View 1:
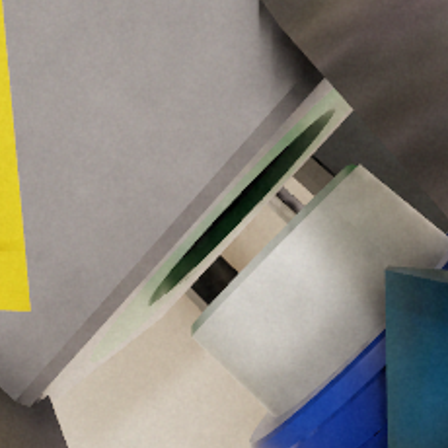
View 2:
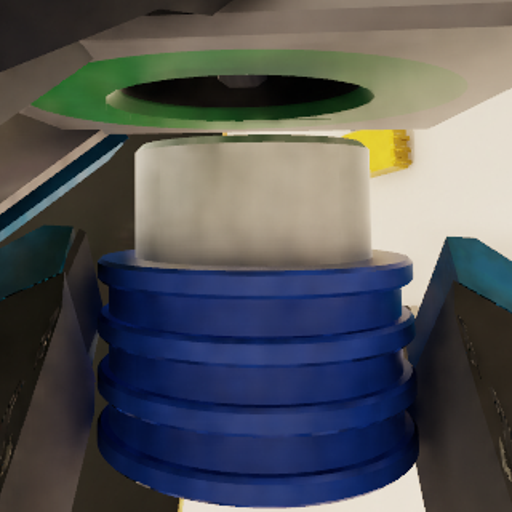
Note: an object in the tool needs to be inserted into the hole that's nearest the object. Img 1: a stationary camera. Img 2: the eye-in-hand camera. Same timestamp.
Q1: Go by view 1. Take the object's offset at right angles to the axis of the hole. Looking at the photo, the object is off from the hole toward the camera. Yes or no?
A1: No
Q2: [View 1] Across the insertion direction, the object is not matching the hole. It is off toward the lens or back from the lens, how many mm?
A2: Back from the lens, 2.1 mm.
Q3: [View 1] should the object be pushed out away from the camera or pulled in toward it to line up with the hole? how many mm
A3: pulled in toward the camera, 2.1 mm
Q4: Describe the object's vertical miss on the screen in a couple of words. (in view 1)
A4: Too far down
